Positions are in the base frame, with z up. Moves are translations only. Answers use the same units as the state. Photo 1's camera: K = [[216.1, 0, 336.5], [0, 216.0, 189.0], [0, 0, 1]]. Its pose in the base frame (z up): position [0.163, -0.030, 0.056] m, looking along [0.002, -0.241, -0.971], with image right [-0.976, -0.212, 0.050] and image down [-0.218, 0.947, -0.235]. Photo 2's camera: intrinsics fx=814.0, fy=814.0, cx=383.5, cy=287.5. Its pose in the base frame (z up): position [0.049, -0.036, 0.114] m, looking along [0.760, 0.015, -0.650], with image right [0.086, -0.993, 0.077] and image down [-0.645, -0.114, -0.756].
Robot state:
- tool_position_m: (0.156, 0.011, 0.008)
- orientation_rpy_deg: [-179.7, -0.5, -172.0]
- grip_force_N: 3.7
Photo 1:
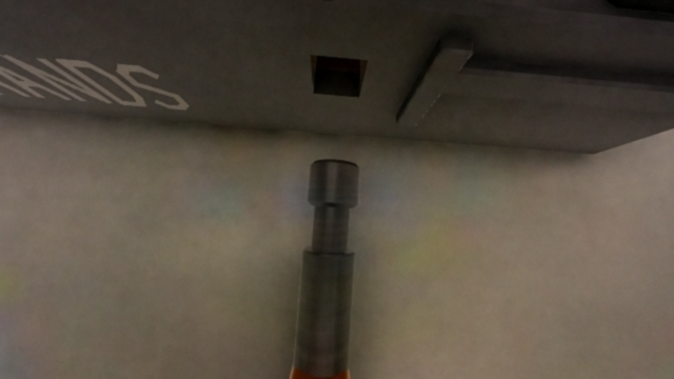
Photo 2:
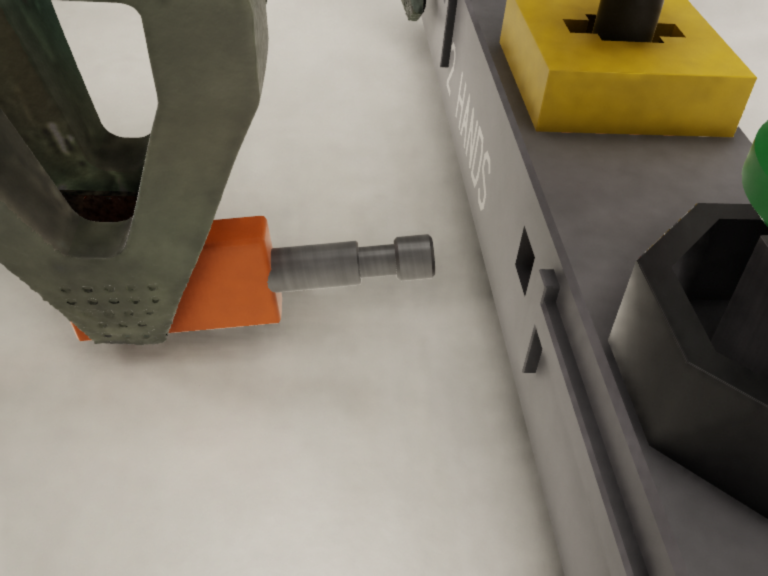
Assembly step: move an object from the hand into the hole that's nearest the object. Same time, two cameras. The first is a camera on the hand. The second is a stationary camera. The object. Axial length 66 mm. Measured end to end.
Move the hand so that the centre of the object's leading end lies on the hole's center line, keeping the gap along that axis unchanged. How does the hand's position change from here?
(0.001, 0.000, -0.002)
